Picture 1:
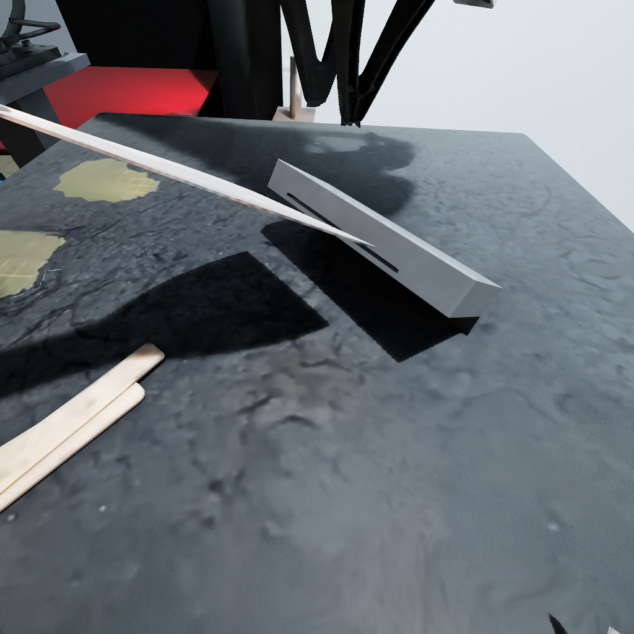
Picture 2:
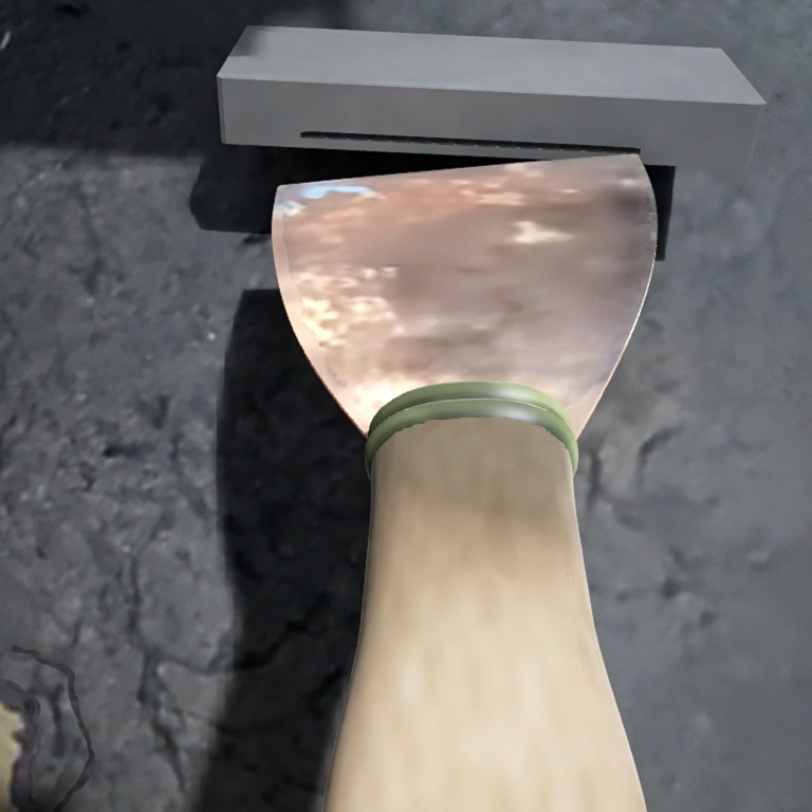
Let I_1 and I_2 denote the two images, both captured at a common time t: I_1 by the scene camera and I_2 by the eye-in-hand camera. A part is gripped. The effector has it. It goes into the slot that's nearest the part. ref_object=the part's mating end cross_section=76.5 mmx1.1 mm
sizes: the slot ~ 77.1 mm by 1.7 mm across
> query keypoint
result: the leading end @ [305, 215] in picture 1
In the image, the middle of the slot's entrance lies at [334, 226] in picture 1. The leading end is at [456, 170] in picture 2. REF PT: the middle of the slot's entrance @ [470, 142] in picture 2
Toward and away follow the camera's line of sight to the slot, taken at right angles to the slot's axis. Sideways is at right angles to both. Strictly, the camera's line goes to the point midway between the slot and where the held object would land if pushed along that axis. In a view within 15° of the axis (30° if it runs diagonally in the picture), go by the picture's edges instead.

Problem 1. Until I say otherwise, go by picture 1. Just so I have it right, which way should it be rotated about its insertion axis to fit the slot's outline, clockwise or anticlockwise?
Clockwise
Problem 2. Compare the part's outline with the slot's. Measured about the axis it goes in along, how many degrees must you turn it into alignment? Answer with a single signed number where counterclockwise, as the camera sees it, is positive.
-8 degrees
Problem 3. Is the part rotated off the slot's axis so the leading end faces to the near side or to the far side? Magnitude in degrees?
0°
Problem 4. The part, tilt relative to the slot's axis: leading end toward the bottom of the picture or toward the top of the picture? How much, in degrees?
0°
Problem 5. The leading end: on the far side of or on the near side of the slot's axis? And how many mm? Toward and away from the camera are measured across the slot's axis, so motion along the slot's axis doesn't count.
Far side, 3.4 mm
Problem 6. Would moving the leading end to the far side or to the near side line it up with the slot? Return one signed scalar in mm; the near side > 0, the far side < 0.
3.4
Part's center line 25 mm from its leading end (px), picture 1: [257, 199]
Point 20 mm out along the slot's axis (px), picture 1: [304, 216]
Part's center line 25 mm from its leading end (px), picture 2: [457, 220]
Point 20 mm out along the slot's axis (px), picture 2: [472, 177]
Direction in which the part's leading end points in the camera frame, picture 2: [0.03, -0.59, 0.81]
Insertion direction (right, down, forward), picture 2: [0.03, -0.59, 0.81]
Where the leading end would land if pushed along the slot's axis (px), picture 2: [455, 142]
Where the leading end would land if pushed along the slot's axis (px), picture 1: [329, 223]
